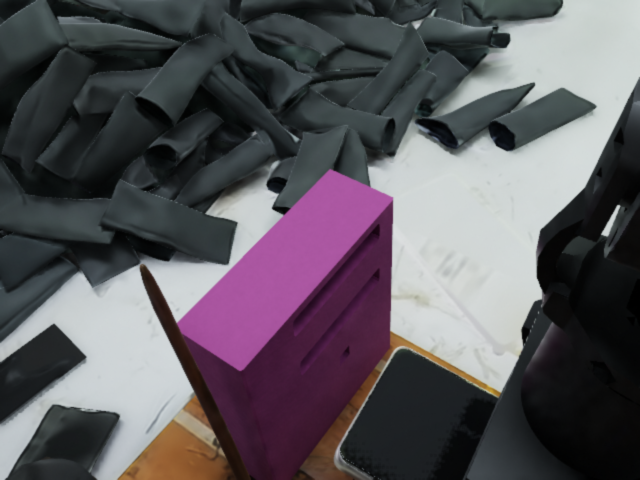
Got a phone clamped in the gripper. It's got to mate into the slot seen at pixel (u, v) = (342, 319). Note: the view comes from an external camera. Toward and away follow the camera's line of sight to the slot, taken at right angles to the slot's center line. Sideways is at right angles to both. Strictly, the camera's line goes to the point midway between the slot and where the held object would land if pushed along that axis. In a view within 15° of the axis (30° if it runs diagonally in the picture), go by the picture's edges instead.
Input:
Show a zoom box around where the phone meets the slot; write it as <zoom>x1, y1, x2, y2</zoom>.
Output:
<zoom>180, 120, 540, 480</zoom>
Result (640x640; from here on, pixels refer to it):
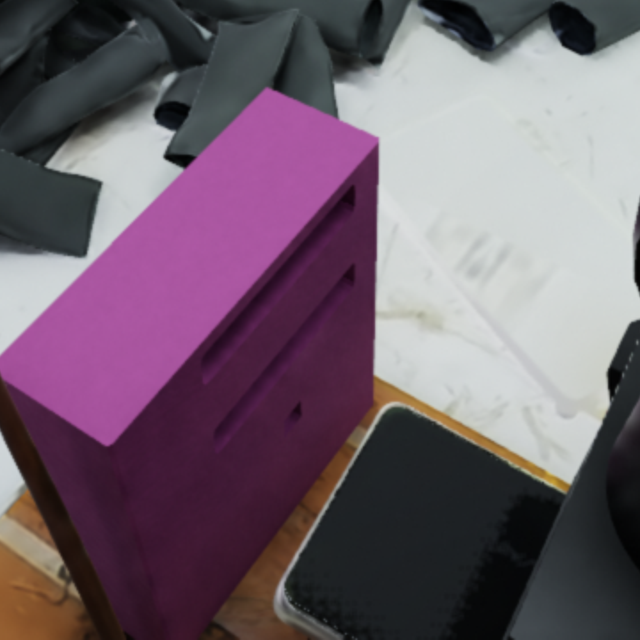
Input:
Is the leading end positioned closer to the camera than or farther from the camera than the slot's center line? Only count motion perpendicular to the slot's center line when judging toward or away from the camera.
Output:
closer
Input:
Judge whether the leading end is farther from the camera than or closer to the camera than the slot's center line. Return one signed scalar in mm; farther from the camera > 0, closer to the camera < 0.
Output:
-3.5
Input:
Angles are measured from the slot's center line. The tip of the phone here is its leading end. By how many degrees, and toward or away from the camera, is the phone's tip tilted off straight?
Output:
12 degrees, toward the camera.
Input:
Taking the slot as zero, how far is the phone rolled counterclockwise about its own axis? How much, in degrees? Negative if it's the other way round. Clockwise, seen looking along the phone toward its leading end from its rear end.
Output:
-1
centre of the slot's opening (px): (288, 355)
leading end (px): (328, 498)
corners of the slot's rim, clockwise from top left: (354, 260), (354, 286), (216, 456), (212, 432)
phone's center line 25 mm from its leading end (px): (404, 541)
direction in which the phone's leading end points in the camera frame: [-0.86, -0.45, 0.24]
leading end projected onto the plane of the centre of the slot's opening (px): (234, 440)
